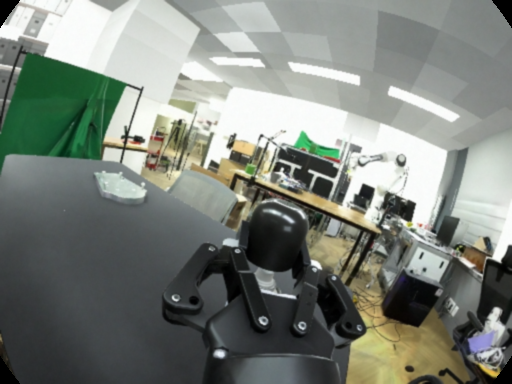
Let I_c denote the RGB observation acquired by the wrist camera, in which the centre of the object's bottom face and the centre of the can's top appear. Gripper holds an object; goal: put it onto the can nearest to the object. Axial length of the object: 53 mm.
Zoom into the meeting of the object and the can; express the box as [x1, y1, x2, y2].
[210, 180, 330, 300]
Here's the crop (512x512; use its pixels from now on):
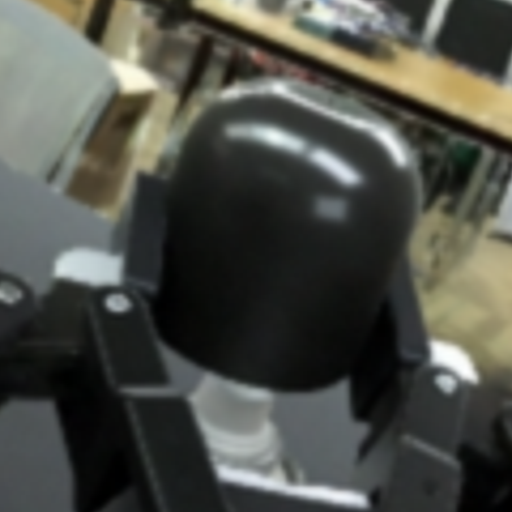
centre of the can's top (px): (241, 381)
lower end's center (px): (242, 319)
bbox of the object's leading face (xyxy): [128, 257, 352, 393]
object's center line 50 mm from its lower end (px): (326, 115)
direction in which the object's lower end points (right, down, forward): [-0.32, 0.92, 0.22]
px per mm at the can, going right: 4.3
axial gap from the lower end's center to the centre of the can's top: 17.4 mm
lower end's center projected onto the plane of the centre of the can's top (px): (216, 383)
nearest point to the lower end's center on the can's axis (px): (268, 319)
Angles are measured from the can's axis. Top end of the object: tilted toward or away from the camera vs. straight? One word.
toward
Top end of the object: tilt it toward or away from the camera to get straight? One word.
away
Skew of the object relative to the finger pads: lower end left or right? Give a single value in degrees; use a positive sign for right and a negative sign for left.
0.2
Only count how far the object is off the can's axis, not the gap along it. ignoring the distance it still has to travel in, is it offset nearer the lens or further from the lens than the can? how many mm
nearer the lens, 5.1 mm
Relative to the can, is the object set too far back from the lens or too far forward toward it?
Too far forward toward the lens, 5.1 mm.
